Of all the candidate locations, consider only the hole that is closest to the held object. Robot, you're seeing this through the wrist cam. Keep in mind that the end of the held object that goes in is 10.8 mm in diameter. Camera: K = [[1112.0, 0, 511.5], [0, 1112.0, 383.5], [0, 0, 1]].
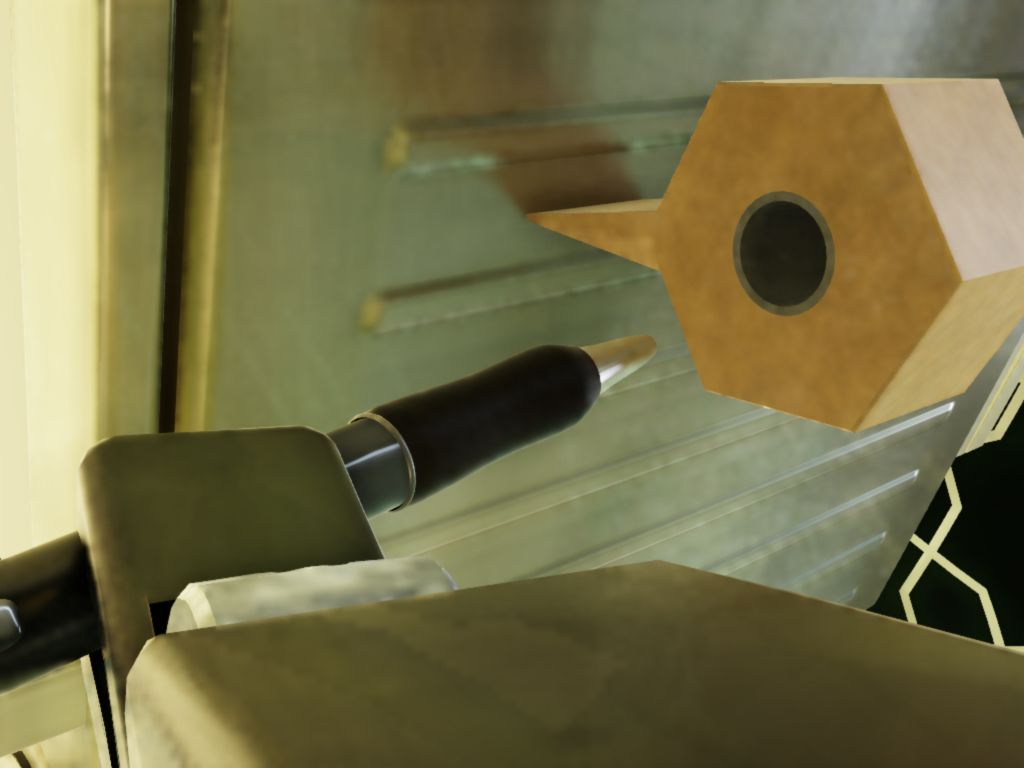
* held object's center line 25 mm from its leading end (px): [526, 398]
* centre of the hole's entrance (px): [781, 254]
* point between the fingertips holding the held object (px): [201, 521]
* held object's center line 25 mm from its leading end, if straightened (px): [503, 380]
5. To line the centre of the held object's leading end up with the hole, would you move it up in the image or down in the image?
up
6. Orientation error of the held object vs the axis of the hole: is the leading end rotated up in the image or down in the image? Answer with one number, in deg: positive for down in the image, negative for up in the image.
-6
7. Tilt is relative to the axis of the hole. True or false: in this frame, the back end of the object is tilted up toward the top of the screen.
False
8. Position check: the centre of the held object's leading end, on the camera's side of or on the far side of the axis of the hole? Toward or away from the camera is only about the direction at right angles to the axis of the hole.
far side
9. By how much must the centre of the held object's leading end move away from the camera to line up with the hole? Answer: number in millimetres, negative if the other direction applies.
-11.1
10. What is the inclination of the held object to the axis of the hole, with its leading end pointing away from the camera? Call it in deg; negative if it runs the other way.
7
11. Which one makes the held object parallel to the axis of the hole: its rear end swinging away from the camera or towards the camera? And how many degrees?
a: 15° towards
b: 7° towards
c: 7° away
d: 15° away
c
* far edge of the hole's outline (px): [741, 264]
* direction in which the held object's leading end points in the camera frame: [0.66, -0.28, 0.70]
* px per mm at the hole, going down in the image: 7.5
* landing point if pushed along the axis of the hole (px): [731, 325]
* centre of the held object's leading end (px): [649, 345]
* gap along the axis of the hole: 16.8 mm
